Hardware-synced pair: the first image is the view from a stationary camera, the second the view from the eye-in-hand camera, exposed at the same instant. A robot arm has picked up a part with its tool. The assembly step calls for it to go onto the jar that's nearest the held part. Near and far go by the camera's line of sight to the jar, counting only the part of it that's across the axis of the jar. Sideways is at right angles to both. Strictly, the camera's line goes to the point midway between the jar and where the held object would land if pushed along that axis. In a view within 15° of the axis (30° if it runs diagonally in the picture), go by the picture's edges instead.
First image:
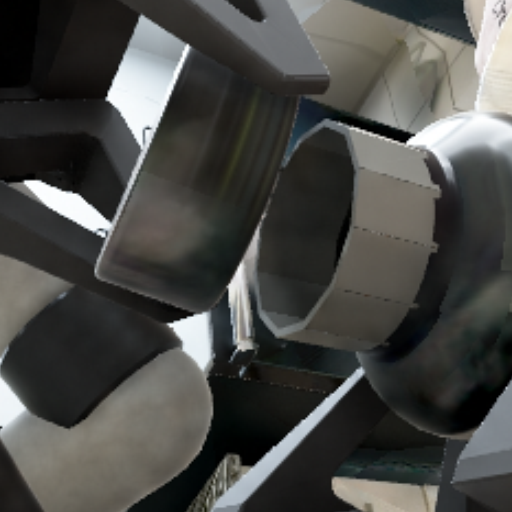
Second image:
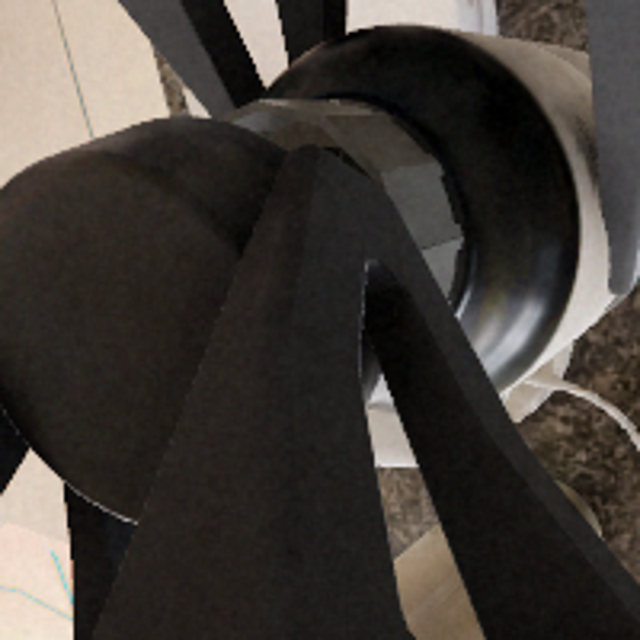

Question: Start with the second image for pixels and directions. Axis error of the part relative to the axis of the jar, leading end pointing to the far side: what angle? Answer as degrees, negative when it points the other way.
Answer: 3
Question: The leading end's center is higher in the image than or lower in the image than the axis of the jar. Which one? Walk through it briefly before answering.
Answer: Leading end at (213, 295), jar at (267, 254)
Gap along the axis ≈ 10.6 mm
Pushed straight on, it lands at (262, 282)
Its miss has a component of 26.3 px toward the bottom of the picture
Scale that way ≈ 7.45 px/mm
Offset = 26.3 / 7.45 = 3.5 mm
Answer: Lower
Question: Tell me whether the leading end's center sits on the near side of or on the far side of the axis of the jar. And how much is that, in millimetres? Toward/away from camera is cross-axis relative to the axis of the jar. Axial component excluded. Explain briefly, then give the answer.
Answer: The second image: leading end at (213, 295), jar at (267, 254)
The first image: leading end at (251, 191), jar at (300, 225)
Let g be the gap along the axis, d the offset away from the second image's camera, and s the offset downward in the second image
s ≈ 3.5 mm
In the second image it looks 7.6 mm out along the axis: 0.58 g + 0.81 d - 0.02 s = 7.6
In the first image it looks 10.2 mm out along the axis: 0.92 g - 0.27 d + 0.29 s = 10.2
Solving: g = 10.5 mm, d = 1.9 mm
Answer: Far side, 1.9 mm
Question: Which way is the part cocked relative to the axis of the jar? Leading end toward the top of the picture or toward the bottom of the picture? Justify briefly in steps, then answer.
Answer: Leading end at (213, 295)
20 mm back along its center line: (121, 359)
If it were straight, that would be at (101, 322)
The difference has a component of 40.2 px toward the bottom of the picture
At about 9.12 px/mm, that's 40.2 / 9.12 = 4.4 mm
Its tail end leans asin(4.4 / 20) = 13° that way, so its leading end points toward the top of the picture
Answer: Up
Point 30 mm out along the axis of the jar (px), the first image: (143, 186)
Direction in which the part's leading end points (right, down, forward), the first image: [0.89, 0.38, 0.24]
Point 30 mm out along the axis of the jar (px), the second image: (109, 287)
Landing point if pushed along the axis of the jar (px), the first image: (303, 204)
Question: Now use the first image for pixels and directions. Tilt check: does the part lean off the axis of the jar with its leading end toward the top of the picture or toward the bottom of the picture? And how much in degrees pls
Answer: Down, 6°
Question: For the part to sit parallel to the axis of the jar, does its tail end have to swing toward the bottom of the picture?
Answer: Yes
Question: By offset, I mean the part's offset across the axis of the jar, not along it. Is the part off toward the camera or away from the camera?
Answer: away from the camera
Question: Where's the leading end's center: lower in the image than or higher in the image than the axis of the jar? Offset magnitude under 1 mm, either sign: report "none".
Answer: Higher
